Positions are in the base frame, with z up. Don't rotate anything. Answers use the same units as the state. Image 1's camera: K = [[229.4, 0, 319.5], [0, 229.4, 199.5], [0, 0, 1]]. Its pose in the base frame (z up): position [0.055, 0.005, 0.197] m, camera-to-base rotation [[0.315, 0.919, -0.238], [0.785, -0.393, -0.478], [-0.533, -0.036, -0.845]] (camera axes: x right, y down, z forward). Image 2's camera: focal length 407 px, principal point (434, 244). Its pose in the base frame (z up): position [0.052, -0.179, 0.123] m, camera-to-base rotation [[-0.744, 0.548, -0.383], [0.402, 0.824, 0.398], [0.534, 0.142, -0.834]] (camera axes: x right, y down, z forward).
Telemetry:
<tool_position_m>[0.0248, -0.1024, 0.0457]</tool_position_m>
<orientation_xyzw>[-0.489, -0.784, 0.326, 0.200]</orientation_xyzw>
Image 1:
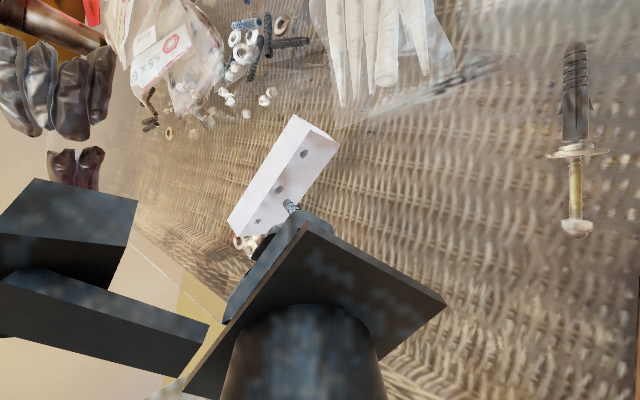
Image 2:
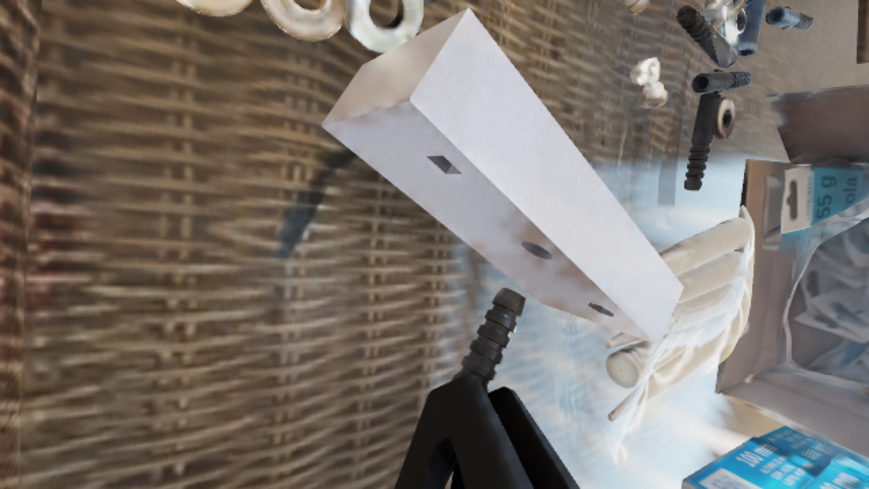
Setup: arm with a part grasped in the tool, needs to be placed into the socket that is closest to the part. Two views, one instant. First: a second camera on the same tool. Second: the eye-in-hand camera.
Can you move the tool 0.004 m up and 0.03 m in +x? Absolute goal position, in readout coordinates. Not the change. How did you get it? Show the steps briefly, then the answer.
Now at [0.0248, -0.1024, 0.0457]
Move by [0.0300, 0.0000, 0.0040]
x: 0.0248 + 0.0300 = 0.0548
y: -0.1024 + 0.0000 = -0.1024
z: 0.0457 + 0.0040 = 0.0497
Final answer: [0.0548, -0.1024, 0.0497]

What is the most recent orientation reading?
[-0.489, -0.784, 0.326, 0.200]
